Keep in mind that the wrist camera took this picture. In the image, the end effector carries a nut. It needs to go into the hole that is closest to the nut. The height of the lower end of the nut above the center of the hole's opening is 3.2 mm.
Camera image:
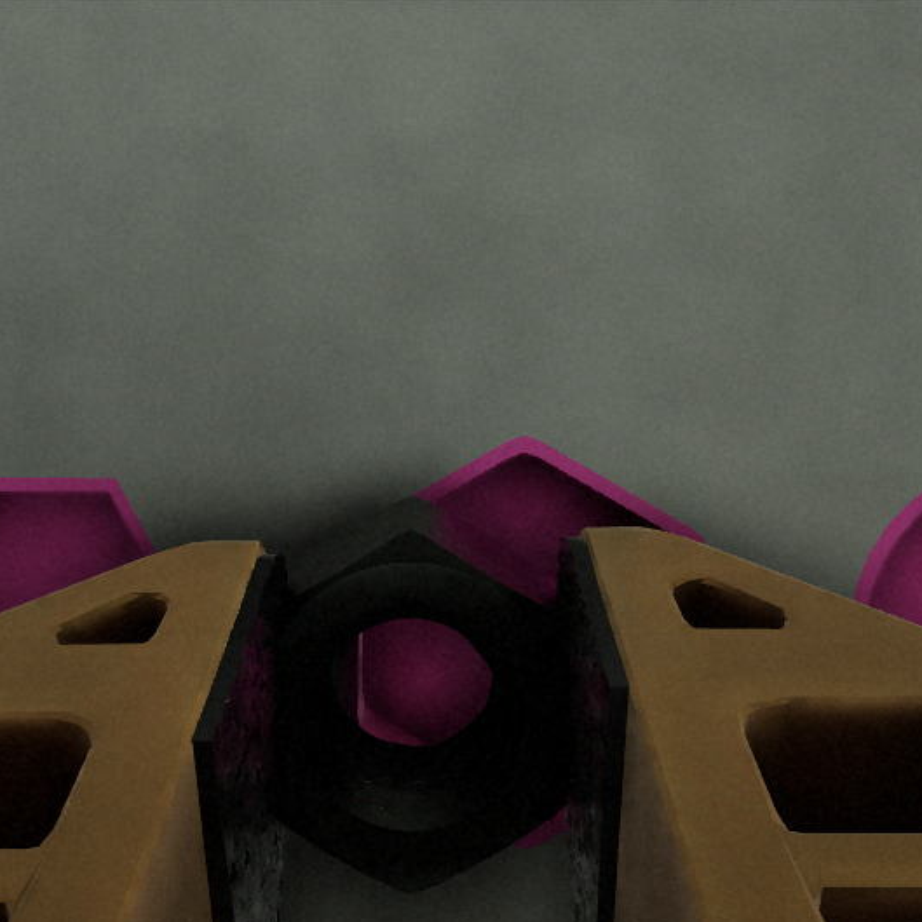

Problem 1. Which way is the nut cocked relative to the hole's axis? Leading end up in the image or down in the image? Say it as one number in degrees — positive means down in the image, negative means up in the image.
-2.7

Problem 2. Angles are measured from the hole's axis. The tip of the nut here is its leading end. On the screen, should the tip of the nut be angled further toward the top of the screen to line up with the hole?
No

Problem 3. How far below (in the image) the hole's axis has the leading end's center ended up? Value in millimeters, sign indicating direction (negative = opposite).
0.1
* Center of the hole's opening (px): (525, 640)
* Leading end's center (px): (412, 656)
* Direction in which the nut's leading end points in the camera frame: [0.02, 0.03, 1.00]
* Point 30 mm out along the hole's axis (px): (564, 817)
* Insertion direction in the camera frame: [0.02, 0.08, 1.00]
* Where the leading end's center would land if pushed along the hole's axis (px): (413, 642)
